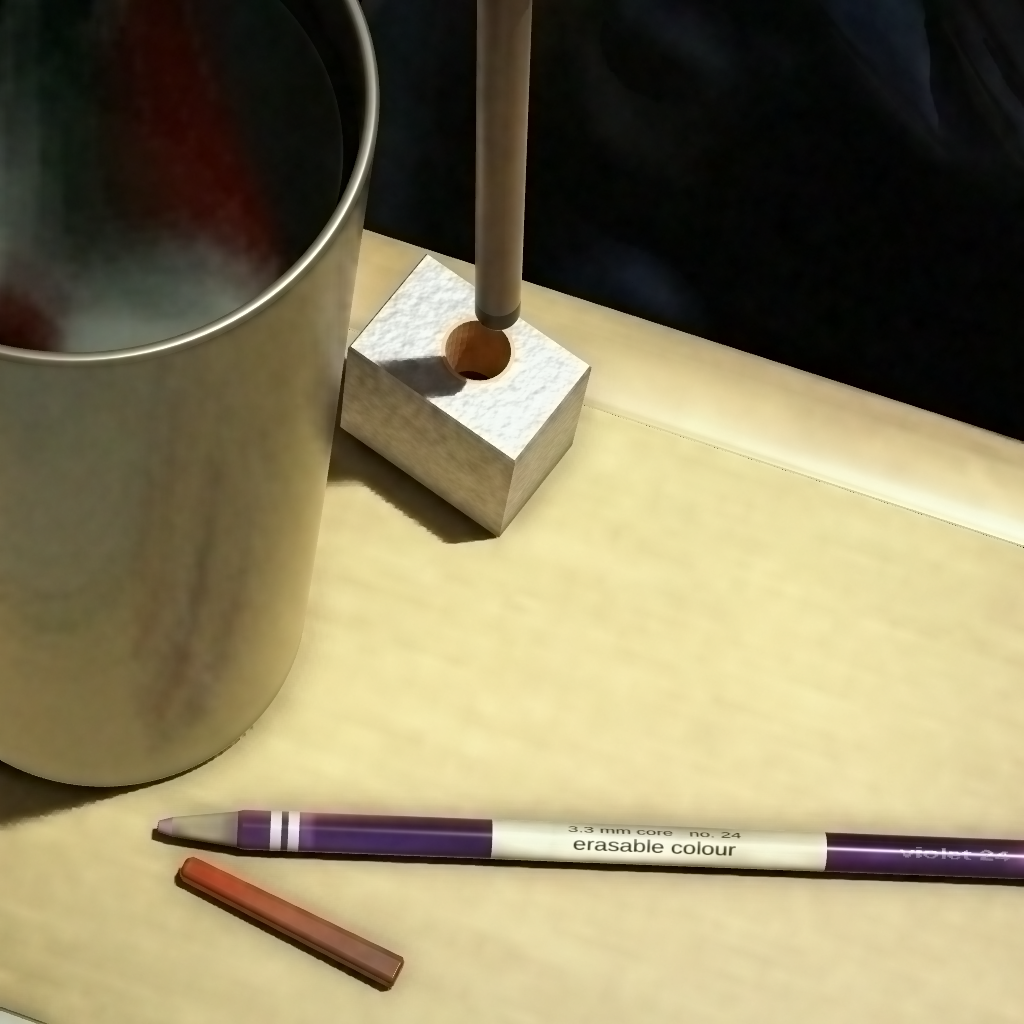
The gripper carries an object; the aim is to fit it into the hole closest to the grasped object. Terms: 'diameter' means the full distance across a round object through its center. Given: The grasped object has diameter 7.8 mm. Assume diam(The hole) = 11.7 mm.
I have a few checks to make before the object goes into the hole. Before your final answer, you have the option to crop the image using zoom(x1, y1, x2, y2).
zoom(330, 140, 620, 430)
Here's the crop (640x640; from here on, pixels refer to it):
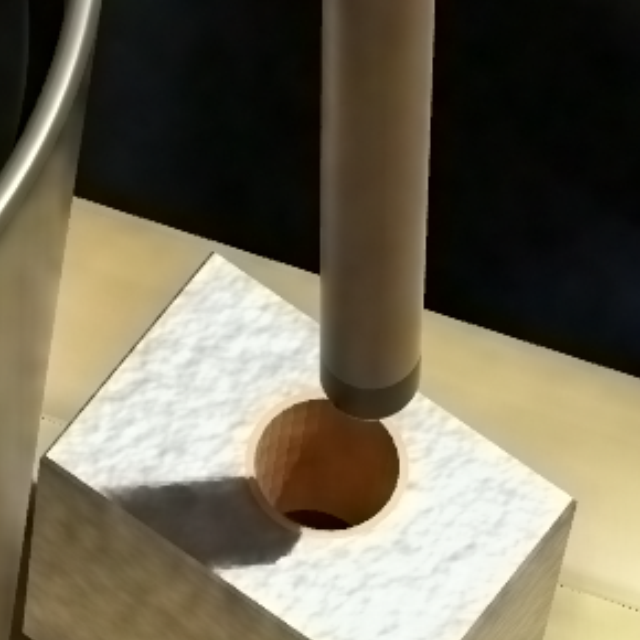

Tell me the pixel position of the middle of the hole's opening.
[327, 464]

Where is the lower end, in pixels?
[369, 379]

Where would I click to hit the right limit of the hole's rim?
[398, 477]

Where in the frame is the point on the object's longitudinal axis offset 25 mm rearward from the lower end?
[373, 238]

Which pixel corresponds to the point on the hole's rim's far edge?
[338, 399]

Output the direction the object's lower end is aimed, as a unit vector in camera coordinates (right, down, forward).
[-0.01, 0.36, 0.93]

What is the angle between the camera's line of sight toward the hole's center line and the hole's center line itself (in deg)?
25

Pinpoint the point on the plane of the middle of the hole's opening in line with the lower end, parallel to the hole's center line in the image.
[345, 511]

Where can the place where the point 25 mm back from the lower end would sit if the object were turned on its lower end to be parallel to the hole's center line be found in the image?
[396, 234]

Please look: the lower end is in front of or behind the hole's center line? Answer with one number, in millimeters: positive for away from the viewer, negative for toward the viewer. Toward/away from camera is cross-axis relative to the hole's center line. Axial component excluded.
-3.8

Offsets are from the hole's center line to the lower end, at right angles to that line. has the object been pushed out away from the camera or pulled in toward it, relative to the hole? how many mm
pulled in toward the camera, 3.8 mm

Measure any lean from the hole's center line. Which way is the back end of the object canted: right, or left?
It's canted left.

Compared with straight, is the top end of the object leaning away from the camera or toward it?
Toward

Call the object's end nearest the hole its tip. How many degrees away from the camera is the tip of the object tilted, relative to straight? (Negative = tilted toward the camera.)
2°

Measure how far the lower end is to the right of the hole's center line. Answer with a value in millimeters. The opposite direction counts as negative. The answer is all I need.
2.1

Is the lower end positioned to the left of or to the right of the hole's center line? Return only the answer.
right
